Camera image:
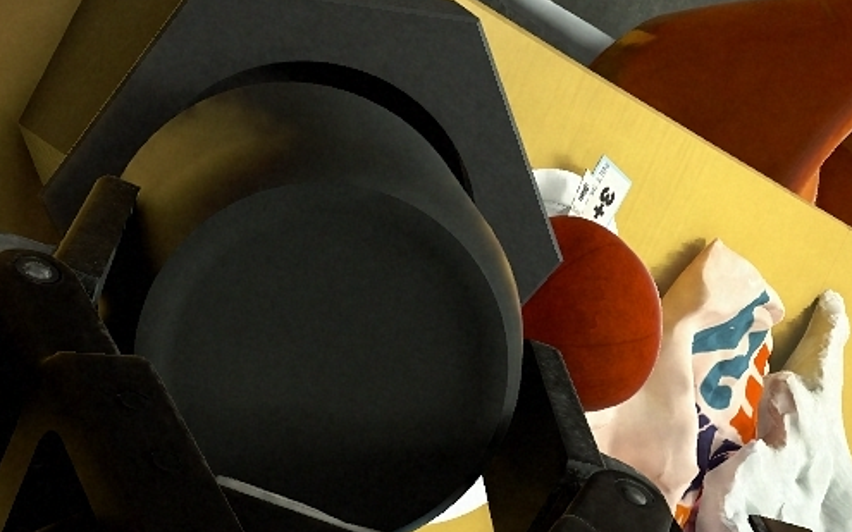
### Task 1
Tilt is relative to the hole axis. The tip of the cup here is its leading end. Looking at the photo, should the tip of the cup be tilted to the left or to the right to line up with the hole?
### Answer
To the right.
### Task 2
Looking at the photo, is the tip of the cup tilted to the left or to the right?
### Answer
To the left.
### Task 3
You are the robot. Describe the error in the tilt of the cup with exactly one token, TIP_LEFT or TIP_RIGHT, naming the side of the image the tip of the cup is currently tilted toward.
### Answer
TIP_LEFT
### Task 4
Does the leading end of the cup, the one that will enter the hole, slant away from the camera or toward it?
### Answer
away
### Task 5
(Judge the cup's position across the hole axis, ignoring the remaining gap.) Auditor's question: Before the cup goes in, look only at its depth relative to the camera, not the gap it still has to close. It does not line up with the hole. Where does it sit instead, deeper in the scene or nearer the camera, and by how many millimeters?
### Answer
Nearer the camera, 0.7 mm
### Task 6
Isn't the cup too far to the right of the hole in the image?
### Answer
No
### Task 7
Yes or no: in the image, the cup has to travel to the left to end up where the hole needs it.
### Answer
No
